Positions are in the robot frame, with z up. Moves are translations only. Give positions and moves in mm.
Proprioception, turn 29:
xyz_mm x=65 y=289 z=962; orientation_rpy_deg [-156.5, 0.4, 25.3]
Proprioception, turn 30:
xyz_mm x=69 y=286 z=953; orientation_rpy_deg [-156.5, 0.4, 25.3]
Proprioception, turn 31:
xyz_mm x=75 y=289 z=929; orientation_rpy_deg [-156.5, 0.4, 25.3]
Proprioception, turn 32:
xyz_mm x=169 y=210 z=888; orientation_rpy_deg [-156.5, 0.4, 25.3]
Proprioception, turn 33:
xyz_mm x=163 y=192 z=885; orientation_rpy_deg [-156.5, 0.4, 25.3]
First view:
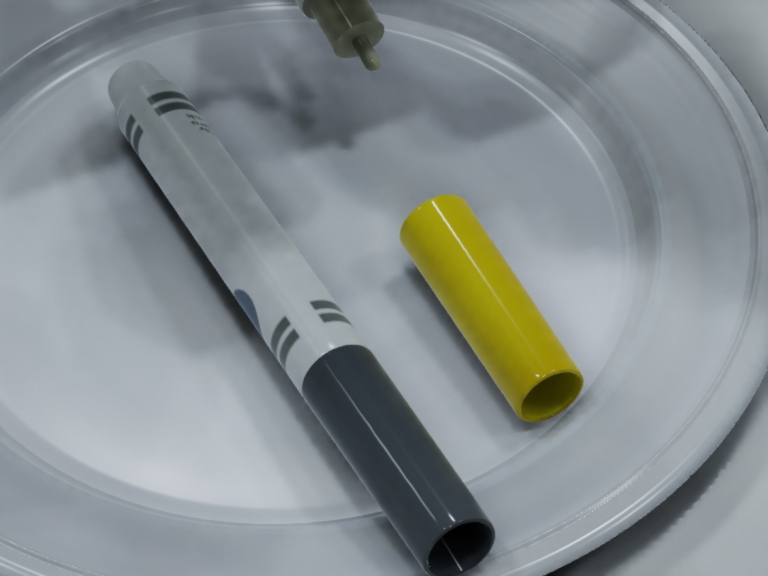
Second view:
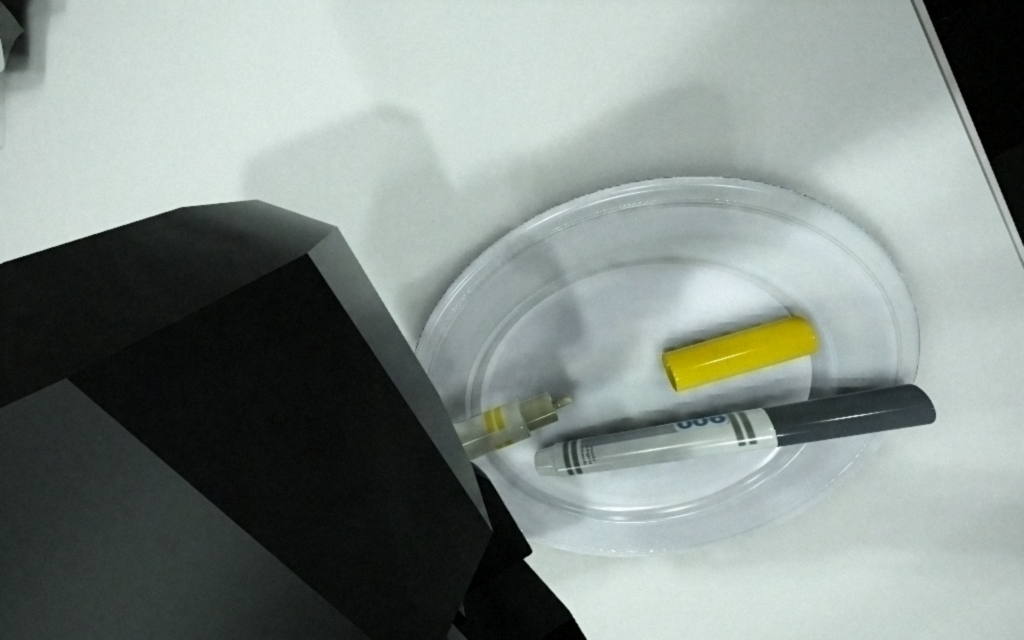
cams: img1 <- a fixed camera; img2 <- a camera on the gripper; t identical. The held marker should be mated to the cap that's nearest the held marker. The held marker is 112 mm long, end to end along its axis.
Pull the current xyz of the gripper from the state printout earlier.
x=163 y=192 z=885

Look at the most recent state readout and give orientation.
[-156.5, 0.4, 25.3]
